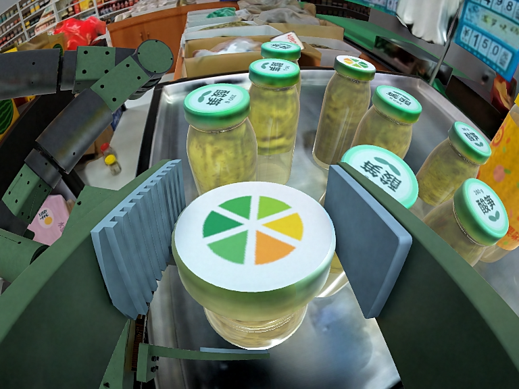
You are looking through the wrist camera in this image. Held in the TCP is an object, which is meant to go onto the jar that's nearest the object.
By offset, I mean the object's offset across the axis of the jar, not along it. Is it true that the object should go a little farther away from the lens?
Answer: No

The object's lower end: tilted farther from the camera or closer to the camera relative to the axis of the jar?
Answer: closer

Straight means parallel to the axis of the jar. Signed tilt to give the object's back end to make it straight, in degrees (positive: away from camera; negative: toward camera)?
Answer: -16°
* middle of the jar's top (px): (254, 269)
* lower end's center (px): (253, 251)
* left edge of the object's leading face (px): (179, 251)
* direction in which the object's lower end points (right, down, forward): [0.00, 0.82, 0.58]
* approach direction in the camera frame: [-0.01, 0.62, 0.78]
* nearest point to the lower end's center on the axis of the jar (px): (253, 253)
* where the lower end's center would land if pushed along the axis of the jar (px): (254, 267)
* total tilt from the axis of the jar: 16°
